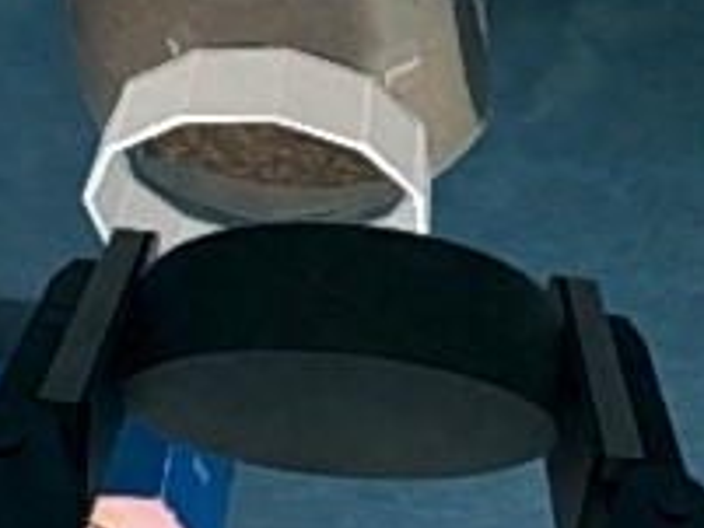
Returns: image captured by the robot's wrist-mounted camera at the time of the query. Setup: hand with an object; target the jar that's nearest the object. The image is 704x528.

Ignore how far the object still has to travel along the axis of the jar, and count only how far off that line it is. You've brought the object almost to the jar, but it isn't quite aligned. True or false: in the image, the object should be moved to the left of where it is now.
True
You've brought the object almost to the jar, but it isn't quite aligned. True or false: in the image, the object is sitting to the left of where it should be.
False
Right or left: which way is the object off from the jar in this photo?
It's off to the right.
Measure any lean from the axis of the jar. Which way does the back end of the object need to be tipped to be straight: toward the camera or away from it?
The back end needs to be tipped toward the camera.
